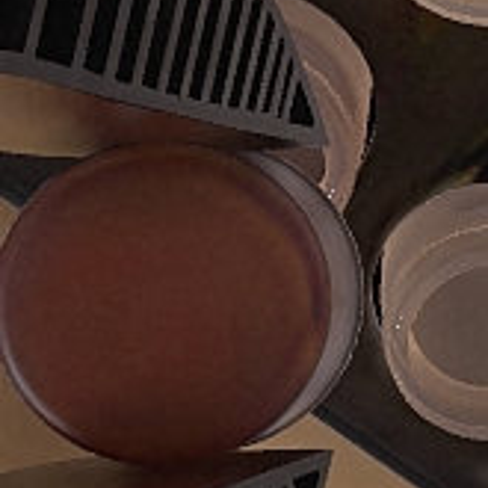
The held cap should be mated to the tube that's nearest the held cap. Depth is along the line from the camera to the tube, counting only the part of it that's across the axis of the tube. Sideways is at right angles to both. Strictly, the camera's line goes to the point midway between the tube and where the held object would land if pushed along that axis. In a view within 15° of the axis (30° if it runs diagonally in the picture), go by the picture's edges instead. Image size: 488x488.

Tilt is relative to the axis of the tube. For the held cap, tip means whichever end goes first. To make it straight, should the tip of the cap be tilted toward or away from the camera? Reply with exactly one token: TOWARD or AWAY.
TOWARD
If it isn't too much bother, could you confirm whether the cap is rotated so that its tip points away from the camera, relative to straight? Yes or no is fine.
Yes
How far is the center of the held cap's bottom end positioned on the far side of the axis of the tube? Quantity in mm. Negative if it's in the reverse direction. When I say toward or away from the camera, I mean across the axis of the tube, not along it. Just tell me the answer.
2.8
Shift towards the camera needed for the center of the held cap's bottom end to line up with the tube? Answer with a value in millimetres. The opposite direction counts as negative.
2.8
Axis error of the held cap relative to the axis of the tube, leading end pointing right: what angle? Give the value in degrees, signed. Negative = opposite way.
12.6
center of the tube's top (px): (226, 172)
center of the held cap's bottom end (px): (202, 295)
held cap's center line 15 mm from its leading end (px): (159, 303)
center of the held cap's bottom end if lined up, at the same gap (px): (194, 265)
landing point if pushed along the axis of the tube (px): (232, 198)
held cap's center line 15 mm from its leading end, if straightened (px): (183, 355)
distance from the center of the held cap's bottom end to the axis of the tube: 3.2 mm
